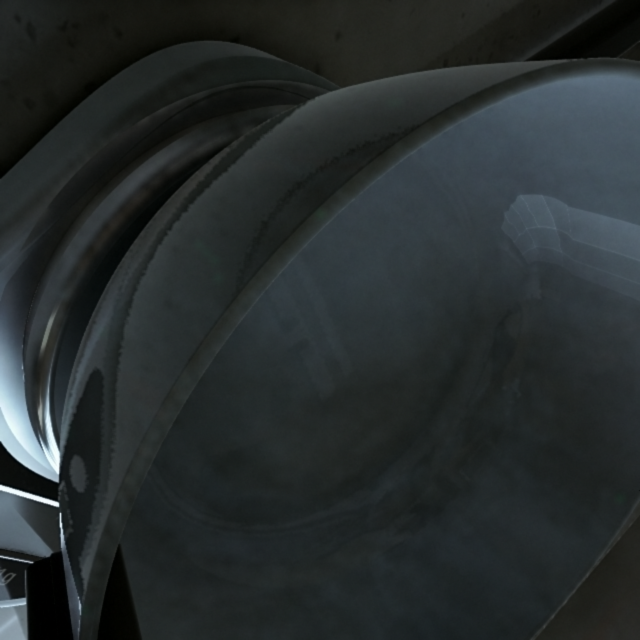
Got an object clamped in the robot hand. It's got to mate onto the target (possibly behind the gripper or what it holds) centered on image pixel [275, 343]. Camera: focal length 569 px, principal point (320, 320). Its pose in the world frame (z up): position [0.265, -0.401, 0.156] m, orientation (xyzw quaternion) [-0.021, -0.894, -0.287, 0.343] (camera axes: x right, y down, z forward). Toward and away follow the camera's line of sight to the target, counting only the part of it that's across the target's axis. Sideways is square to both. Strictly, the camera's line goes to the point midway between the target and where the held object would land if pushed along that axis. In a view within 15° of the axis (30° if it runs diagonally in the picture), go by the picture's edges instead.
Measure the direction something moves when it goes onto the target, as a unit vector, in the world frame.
[0.00, 0.00, -1.00]
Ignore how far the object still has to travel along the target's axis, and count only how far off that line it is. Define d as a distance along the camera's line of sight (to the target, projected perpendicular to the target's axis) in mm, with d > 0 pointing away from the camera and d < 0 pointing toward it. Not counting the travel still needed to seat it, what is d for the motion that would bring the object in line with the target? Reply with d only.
-6.1
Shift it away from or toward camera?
Toward
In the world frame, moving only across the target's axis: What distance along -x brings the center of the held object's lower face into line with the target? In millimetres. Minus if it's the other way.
-9.8
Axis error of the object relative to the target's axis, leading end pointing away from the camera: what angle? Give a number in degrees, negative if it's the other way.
10.2
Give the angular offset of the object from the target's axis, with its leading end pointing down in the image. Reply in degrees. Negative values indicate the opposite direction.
0.3
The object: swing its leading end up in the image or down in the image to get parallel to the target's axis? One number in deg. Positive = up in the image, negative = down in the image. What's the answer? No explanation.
0.3
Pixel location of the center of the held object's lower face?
(327, 357)
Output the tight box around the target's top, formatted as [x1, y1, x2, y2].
[40, 117, 429, 518]
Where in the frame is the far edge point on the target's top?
(357, 411)
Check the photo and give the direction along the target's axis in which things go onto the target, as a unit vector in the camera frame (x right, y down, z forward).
[-0.63, -0.50, 0.60]
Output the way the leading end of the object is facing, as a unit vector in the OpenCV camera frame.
[-0.54, -0.41, 0.73]
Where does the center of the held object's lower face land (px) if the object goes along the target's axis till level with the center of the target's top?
(299, 333)
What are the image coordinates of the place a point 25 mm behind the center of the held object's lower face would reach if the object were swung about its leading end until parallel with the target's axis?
(383, 404)
